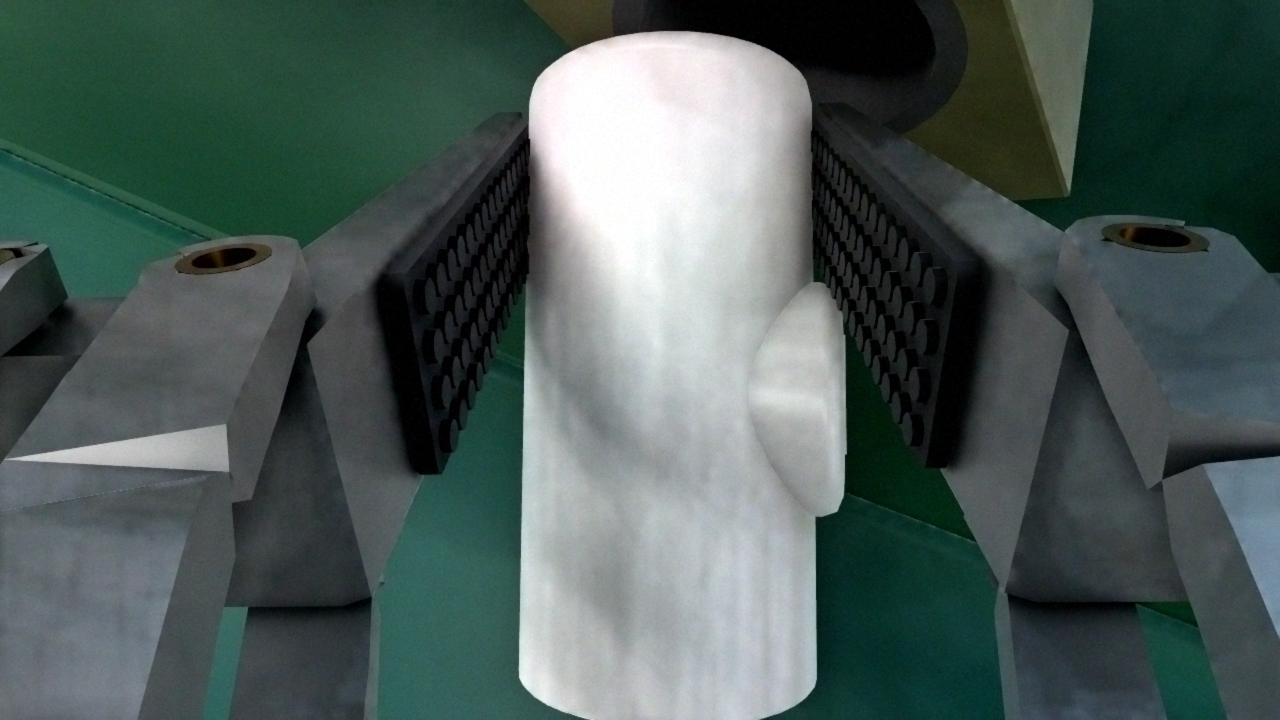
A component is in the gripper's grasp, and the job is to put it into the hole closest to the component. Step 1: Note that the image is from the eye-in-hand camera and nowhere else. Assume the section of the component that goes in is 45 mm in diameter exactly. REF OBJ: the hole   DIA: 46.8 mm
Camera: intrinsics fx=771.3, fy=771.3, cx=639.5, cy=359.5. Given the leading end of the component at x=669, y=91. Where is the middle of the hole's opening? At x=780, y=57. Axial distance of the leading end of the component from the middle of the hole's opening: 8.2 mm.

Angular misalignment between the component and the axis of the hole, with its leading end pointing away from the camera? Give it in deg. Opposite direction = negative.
-9.0
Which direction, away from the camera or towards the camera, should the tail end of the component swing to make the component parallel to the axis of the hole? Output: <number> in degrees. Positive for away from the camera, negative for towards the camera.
-9.0
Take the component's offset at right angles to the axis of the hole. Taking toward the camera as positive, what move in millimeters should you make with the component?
3.7 mm
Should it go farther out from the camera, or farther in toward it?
Farther in toward the camera, 3.7 mm.
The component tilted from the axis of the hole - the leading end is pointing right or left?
left
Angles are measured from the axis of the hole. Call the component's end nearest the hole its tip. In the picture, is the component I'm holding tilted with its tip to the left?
Yes
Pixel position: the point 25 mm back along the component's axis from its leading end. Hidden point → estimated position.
x=668, y=243
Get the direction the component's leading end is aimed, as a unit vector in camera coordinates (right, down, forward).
[0.01, -1.00, 0.07]
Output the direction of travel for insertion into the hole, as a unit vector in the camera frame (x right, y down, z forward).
[0.24, -0.95, 0.22]
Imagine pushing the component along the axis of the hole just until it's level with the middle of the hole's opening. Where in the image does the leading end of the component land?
x=680, y=48
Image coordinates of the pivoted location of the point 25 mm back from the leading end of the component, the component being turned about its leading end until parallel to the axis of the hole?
x=632, y=230
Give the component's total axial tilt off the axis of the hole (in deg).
16.2
